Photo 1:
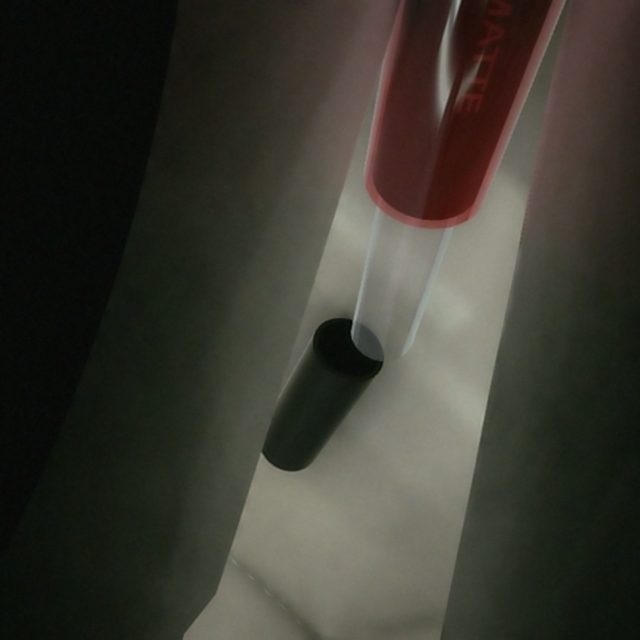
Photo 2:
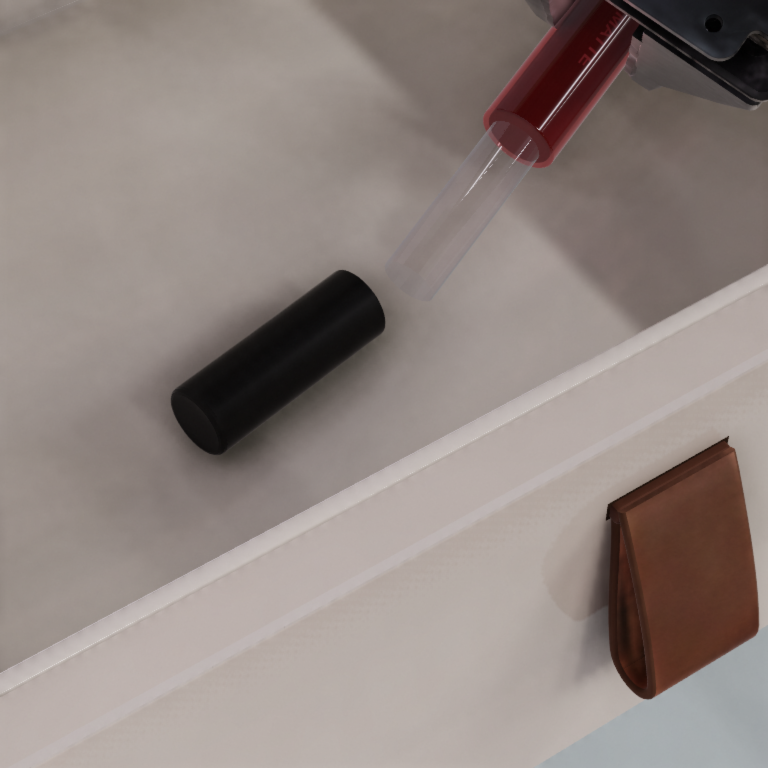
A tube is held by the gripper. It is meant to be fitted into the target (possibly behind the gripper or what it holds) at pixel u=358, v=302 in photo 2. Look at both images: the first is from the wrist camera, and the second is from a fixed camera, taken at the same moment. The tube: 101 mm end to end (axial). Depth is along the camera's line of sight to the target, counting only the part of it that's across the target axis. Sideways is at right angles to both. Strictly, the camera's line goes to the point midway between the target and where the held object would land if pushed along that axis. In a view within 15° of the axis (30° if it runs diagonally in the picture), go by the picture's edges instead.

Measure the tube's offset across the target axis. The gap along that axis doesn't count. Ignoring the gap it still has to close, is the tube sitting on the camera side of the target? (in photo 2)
Yes

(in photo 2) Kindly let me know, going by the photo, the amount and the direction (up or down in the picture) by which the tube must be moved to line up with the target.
Up, 2.3 mm

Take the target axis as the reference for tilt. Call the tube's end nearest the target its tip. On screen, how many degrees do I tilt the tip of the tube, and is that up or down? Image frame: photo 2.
14.6°, up

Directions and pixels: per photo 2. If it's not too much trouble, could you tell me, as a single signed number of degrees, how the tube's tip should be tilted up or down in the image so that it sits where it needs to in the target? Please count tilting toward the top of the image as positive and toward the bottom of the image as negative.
+14.6°

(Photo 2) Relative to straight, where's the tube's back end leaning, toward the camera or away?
It's leaning toward the camera.
